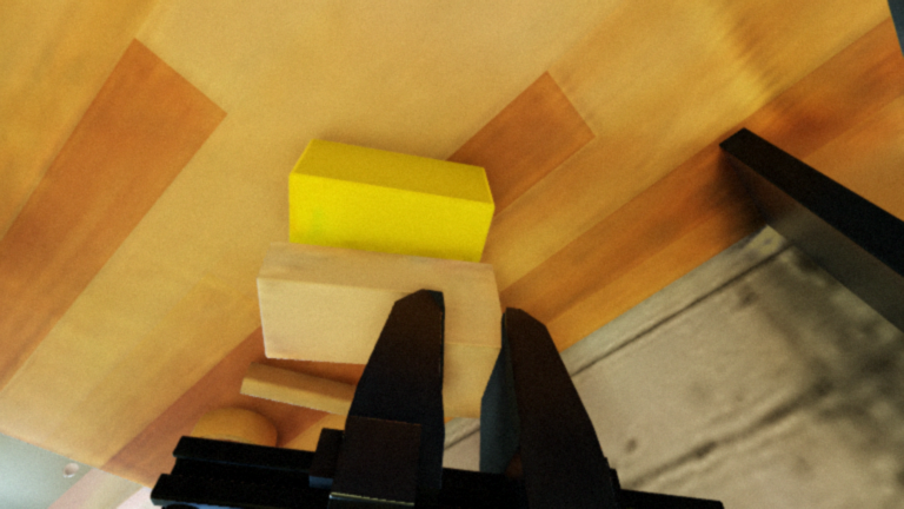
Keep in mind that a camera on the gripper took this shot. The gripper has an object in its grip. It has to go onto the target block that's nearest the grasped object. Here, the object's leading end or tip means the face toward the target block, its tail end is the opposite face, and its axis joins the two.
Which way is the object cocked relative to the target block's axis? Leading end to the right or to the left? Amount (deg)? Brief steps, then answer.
Leading end at (382, 291)
10 mm back along its center line: (379, 317)
If it were straight, that would be at (379, 315)
The difference has a component of 0.7 px to the right
At about 3.85 px/mm, that's 0.7 / 3.85 = 0.2 mm
Its tail end leans asin(0.2 / 10) = 1° that way, so its leading end points to the left
Answer: 1° left
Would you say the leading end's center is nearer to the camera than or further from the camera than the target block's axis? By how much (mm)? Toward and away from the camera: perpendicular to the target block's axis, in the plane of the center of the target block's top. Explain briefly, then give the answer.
Leading end at (382, 291), target block at (389, 232)
Gap along the axis ≈ 18.4 mm
Pushed straight on, it lands at (386, 254)
Its miss has a component of 22.4 px further from the camera
Scale that way ≈ 2.71 px/mm
Offset = 22.4 / 2.71 = 8.3 mm
Answer: 8.3 mm further
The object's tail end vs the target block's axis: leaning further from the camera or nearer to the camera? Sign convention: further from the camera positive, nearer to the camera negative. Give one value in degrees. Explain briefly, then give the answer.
If it were straight, the object would be seen about 39° from end-on
It's seen about 44° from end-on
Its tail end leans 44 - 39 = 5° further from the camera, so its leading end points nearer to the camera
Answer: 5
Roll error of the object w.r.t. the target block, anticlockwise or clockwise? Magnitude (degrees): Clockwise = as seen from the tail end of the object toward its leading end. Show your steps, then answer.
Across its leading end, its midline runs from (275, 281) to (481, 300)
Matched to the target block, that would run from (275, 279) to (480, 302)
So it's rolled about 1° anticlockwise
Answer: 1° anticlockwise
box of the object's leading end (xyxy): [271, 239, 493, 333]
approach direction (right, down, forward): [-0.05, -0.56, 0.83]
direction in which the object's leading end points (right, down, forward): [-0.05, -0.63, 0.78]
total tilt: 5°
